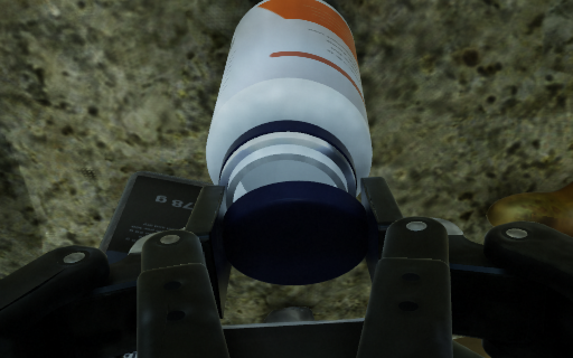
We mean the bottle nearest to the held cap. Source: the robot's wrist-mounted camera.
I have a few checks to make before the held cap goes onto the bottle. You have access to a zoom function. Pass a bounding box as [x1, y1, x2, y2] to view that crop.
[150, 108, 400, 358]
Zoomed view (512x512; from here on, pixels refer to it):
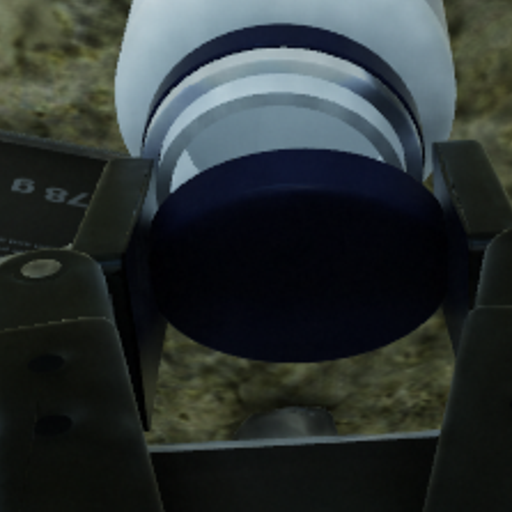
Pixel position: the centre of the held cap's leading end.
[298, 244]
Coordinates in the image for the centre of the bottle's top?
[281, 198]
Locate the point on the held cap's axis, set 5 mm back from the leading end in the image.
[299, 276]
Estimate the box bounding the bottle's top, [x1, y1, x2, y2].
[154, 92, 407, 291]
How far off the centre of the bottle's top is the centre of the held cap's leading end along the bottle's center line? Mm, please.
6 mm
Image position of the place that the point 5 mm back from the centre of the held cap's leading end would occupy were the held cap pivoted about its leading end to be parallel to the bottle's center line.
[298, 270]
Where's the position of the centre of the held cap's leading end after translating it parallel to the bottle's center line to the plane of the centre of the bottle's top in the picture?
[299, 215]
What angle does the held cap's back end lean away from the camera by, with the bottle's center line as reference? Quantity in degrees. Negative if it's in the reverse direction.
13.8
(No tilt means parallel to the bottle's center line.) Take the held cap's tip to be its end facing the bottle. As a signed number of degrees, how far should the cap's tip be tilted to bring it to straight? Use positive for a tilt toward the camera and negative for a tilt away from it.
-13.8°
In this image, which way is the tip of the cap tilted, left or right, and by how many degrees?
Left, 2.9 degrees
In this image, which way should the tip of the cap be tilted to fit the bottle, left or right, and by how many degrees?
Right, 2.9 degrees
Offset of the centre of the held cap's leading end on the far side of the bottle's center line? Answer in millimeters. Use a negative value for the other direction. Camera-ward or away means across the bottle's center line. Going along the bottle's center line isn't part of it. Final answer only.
3
